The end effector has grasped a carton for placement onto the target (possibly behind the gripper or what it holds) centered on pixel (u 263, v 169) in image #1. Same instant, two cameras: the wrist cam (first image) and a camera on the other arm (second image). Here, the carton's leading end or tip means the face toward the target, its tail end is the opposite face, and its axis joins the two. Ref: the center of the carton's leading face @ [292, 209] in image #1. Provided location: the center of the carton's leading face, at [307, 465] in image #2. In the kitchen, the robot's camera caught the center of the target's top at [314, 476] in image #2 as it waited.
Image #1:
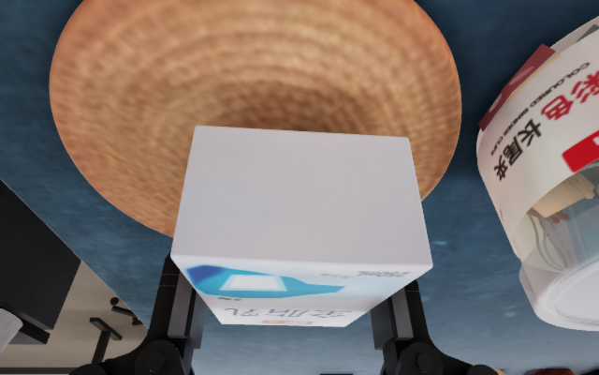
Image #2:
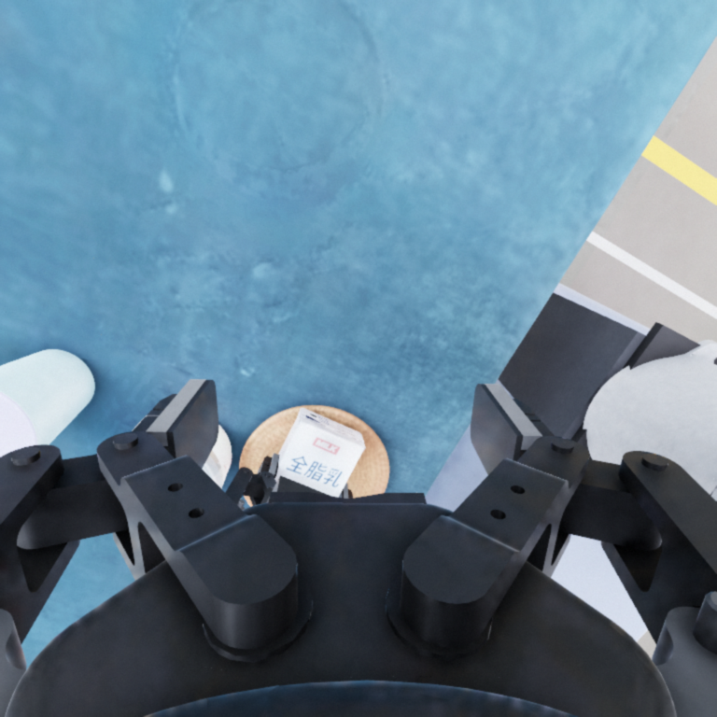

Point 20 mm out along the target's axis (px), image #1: [260, 210]
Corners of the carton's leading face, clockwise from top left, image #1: [194, 123], [410, 135], [341, 252], [228, 249]
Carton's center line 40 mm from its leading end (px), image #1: [291, 307]
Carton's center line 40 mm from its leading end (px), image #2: [307, 485]
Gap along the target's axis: 9.2 mm
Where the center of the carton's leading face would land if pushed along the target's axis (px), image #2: [308, 460]
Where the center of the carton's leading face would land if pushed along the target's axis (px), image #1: [292, 192]

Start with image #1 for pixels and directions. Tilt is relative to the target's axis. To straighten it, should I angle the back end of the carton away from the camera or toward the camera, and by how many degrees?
Toward the camera, 8 degrees

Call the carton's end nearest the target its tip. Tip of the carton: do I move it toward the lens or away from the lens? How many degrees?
Away from the lens, 8°

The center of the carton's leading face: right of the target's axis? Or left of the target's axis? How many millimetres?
Right, 12.6 mm

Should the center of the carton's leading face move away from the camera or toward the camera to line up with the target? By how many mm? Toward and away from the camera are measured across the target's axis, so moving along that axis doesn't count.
Toward, 14.7 mm
